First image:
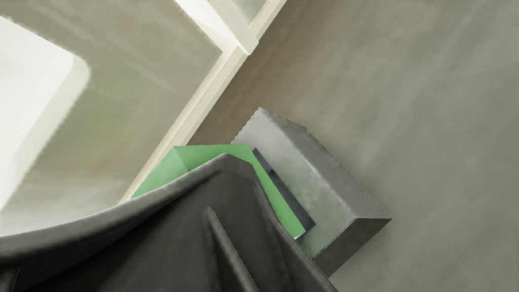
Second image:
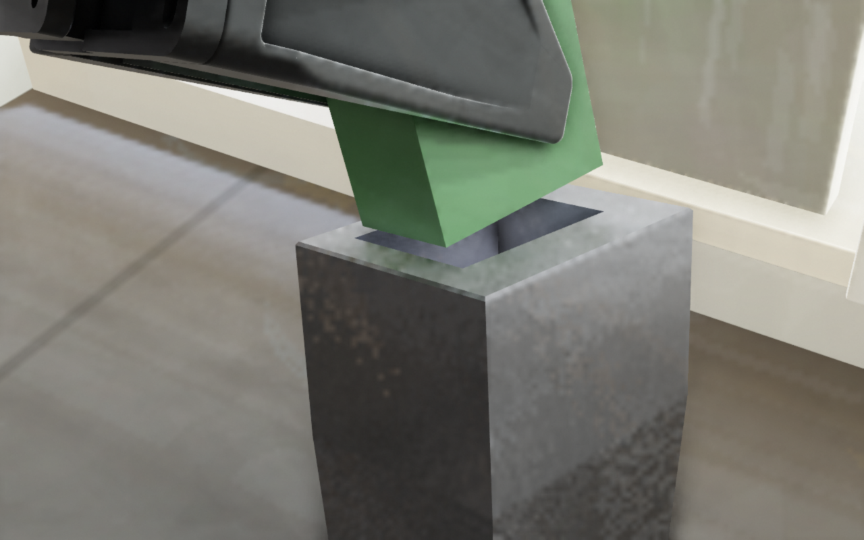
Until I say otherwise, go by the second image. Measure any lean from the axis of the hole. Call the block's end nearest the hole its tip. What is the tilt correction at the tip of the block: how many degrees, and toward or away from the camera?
3° toward the camera
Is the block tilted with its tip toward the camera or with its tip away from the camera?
It's tilted 3° with its tip away from the camera.
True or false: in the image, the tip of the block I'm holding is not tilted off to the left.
True
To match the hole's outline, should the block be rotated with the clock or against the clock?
against
